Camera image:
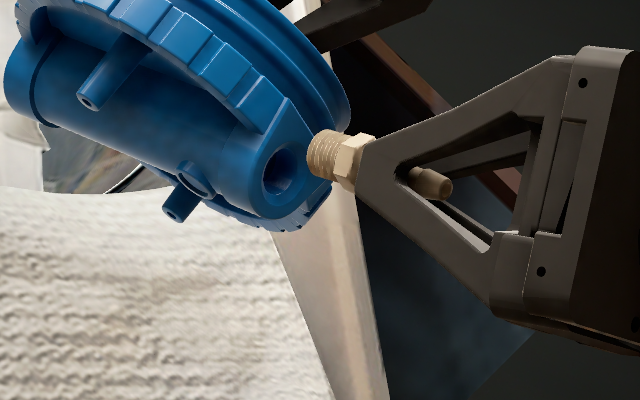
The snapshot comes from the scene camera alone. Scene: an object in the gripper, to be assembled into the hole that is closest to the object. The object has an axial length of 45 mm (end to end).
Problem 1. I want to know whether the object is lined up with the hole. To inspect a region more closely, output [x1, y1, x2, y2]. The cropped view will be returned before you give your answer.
[170, 10, 440, 280]
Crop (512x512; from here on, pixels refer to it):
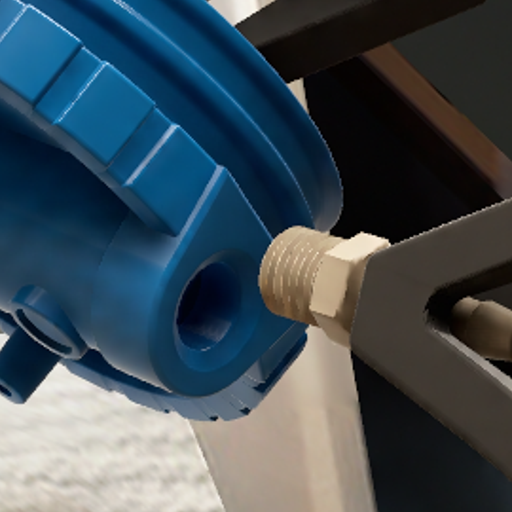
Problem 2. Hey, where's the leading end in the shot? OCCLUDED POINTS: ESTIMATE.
(287, 270)
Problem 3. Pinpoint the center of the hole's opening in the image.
(218, 310)
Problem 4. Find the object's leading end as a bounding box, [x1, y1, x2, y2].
[256, 225, 317, 314]
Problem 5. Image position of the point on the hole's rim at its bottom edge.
(197, 364)
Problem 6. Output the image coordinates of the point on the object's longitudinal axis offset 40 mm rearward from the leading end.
(499, 333)
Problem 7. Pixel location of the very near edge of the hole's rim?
(183, 296)
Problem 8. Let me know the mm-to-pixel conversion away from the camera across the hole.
4.3
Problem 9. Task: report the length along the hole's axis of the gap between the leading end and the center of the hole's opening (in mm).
14.6 mm
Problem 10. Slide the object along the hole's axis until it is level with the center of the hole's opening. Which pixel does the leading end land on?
(216, 241)
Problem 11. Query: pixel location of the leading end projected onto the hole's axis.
(289, 339)
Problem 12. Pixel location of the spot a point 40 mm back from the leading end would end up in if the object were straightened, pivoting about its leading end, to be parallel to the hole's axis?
(492, 351)
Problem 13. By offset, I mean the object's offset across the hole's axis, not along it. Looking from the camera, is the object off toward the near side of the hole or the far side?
Near side
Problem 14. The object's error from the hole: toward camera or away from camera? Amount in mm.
Toward camera, 6.5 mm.
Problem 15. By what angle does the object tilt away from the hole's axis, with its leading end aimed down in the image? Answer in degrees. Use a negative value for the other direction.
+4
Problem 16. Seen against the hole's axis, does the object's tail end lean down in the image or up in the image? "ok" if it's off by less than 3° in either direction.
up
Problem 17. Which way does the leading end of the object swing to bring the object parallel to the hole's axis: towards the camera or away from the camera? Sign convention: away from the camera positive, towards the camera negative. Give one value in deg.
0
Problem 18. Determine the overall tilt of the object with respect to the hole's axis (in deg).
4°
